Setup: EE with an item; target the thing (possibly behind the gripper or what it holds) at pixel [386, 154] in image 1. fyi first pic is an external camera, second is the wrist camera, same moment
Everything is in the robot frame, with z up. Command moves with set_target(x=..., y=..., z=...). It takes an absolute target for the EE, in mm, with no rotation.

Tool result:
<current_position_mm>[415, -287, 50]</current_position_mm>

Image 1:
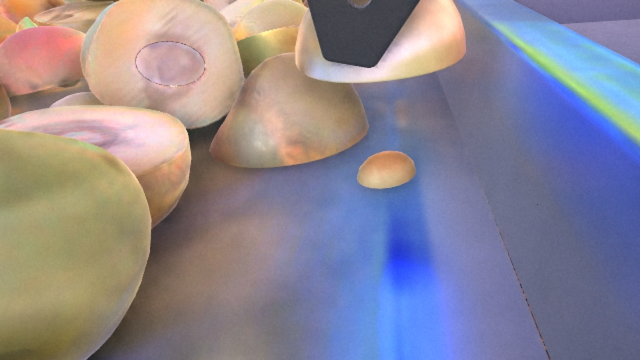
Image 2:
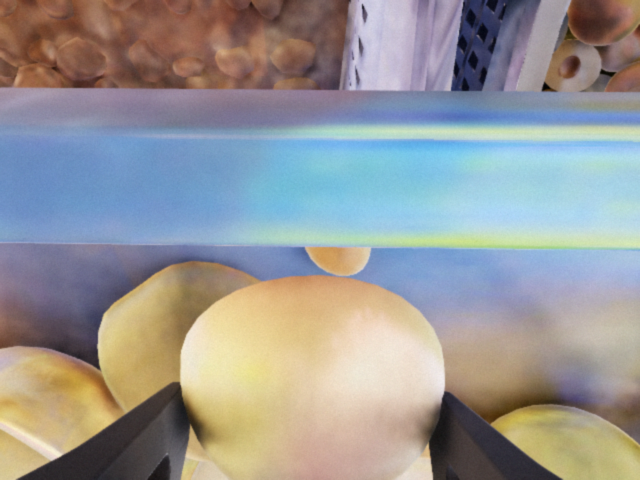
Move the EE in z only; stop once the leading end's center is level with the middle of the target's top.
set_target(x=415, y=-287, z=14)
